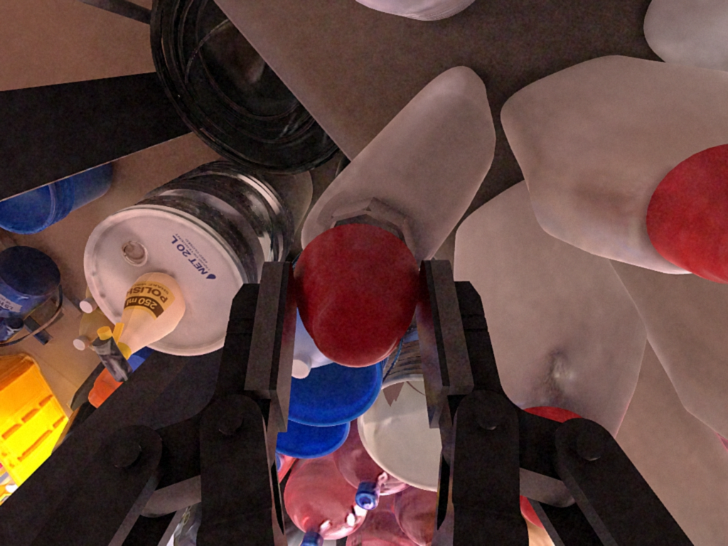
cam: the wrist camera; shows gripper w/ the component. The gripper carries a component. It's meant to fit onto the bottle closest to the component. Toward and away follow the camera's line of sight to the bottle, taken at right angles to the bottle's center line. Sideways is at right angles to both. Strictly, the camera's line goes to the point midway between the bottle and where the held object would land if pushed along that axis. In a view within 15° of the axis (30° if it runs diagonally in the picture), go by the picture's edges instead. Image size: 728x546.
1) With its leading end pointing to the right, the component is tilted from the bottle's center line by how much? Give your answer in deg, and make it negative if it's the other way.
-9
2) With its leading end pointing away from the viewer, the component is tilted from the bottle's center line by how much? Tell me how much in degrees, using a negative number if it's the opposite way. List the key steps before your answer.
Leading end at [356, 283]
20 mm back along its center line: [356, 315]
If it were straight, that would be at [339, 321]
The difference has a component of 11.1 px toward the viewer
At about 3.5 px/mm, that's 11.1 / 3.5 = 3.2 mm
Its back end leans asin(3.2 / 20) = 9° that way, so its leading end points away from the viewer
So: 9
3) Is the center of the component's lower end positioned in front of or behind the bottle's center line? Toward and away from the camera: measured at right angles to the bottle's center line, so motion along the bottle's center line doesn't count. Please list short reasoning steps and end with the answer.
Leading end at [356, 283], bottle at [362, 256]
Gap along the axis ≈ 8.2 mm
Pushed straight on, it lands at [362, 271]
Its miss has a component of 13.6 px away from the viewer
Scale that way ≈ 3.08 px/mm
Offset = 13.6 / 3.08 = 4.4 mm
So: behind
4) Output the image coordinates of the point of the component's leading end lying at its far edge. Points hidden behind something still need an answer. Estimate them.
[333, 336]
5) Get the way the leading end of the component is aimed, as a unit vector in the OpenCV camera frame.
[-0.01, -0.36, 0.93]
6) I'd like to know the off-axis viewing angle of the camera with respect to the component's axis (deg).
22°
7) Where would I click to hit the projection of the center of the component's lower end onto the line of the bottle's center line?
[356, 268]
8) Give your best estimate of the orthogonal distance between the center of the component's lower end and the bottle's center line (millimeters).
4.8 mm
